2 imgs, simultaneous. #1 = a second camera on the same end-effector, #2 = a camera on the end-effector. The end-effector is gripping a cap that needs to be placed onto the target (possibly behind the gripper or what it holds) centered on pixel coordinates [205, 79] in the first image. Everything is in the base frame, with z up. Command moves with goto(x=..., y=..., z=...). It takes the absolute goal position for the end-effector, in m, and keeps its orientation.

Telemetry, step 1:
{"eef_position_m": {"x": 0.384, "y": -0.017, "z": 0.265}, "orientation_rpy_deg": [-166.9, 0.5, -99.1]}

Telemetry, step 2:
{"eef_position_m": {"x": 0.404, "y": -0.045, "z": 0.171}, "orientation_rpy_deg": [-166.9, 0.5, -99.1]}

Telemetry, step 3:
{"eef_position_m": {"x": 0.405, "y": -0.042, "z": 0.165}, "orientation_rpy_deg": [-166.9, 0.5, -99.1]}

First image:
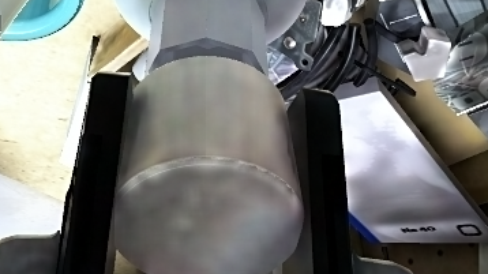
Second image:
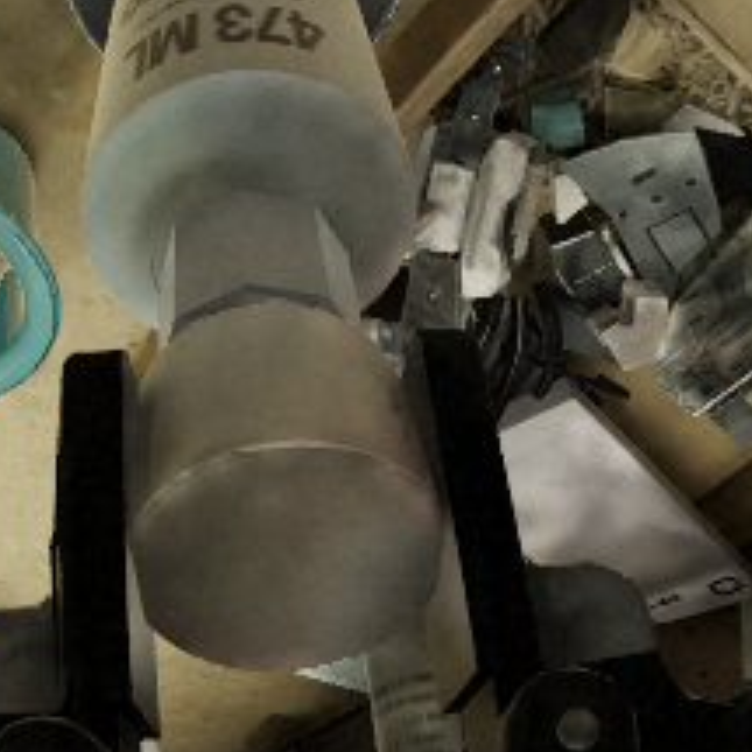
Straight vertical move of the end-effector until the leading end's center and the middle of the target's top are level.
goto(x=0.405, y=-0.042, z=0.154)

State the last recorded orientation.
[-166.9, 0.5, -99.1]

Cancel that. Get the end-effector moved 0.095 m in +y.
goto(x=0.405, y=0.053, z=0.165)

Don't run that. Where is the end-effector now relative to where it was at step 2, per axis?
{"x": 0.001, "y": 0.003, "z": -0.006}
